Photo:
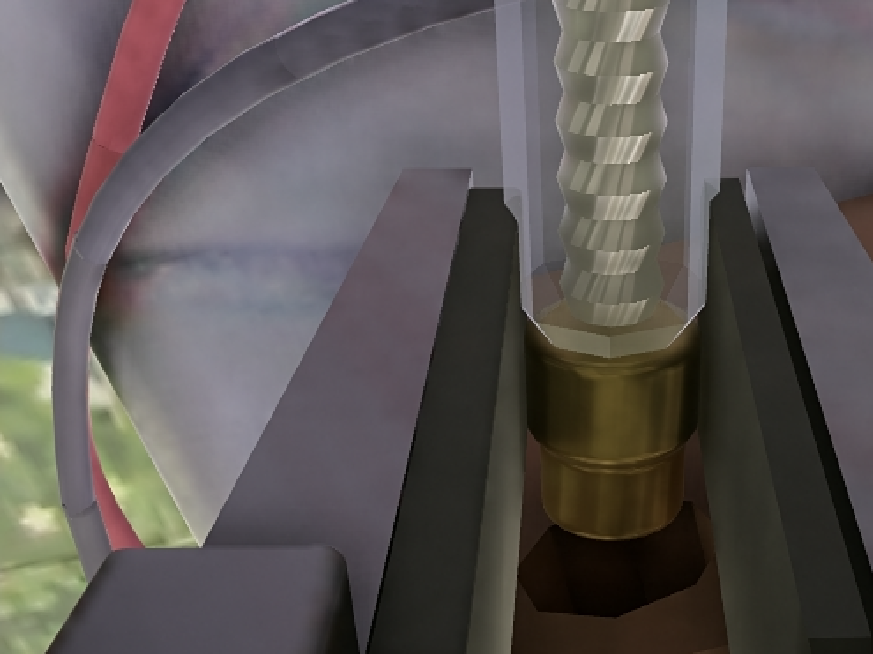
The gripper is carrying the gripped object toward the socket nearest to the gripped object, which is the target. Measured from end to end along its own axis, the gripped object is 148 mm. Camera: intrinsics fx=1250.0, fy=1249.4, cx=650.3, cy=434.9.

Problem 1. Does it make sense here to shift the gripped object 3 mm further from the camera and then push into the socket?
Not yet. That move goes the wrong way. Tilt the gripped object's tail end 11.8° to the left and 4.6° further from the camera, pivoting on its leading end. Shift the gripped object 3 mm nearer to the camera. Then slide it straight in.
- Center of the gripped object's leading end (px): (612, 510)
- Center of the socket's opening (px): (618, 553)
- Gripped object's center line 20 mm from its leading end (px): (611, 219)
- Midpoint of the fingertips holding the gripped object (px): (611, 290)
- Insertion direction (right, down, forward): [0.20, 0.87, 0.45]
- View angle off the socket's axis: 58.1°
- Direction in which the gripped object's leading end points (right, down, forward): [-0.01, 0.86, 0.50]
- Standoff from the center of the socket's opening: 1 mm
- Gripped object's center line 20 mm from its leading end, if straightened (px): (537, 221)
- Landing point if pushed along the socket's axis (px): (616, 525)
